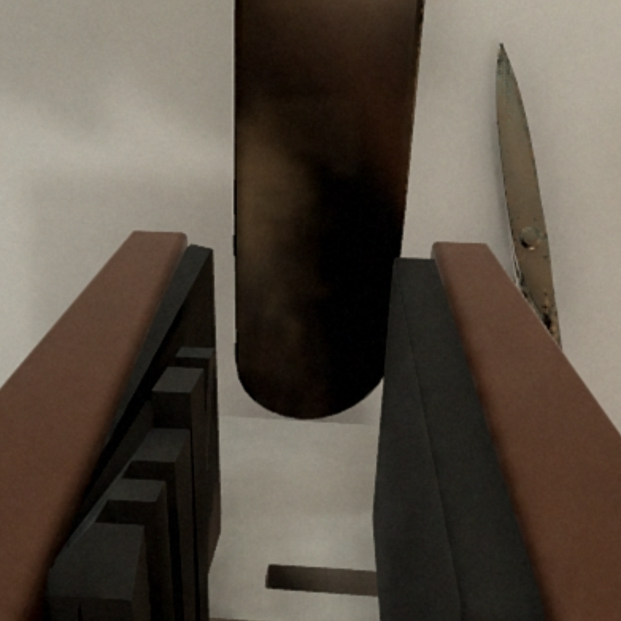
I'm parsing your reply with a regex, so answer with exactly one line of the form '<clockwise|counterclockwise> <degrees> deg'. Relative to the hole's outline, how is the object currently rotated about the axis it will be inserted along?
counterclockwise 10 deg
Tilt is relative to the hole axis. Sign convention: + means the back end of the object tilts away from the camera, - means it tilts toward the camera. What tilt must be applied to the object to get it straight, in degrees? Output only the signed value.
+14
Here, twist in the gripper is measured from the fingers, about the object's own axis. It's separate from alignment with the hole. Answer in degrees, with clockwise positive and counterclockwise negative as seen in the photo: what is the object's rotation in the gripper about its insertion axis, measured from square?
-8°
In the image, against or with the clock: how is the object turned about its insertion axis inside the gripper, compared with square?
against the clock
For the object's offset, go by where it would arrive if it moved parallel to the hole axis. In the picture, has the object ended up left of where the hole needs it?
Yes
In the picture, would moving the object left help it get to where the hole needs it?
No
